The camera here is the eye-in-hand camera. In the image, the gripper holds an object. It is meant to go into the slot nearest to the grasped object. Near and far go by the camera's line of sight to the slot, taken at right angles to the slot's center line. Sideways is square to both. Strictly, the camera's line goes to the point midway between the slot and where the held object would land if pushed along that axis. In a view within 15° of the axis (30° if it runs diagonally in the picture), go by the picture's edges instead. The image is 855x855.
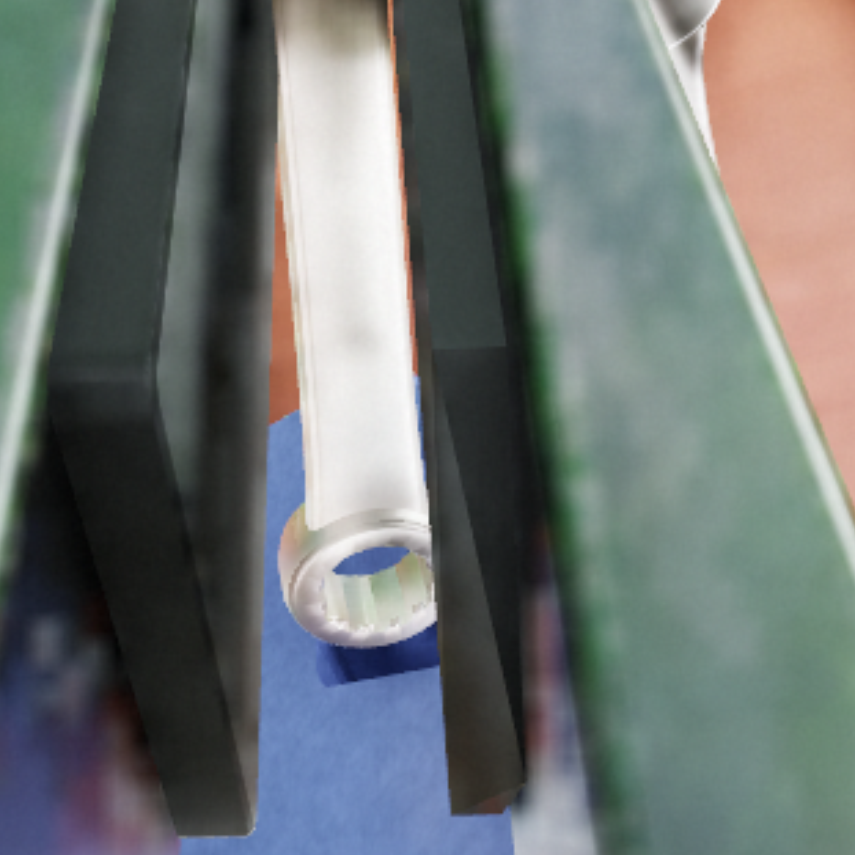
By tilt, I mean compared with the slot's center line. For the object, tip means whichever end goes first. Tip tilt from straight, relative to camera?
2° toward the camera.
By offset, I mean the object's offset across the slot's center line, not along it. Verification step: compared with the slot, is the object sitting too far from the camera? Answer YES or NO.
NO
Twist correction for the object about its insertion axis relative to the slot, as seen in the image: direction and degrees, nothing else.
clockwise 9°
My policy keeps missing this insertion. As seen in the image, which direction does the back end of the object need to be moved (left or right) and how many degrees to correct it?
Left, 14 degrees
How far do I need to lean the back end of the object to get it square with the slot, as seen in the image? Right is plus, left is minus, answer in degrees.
-14°
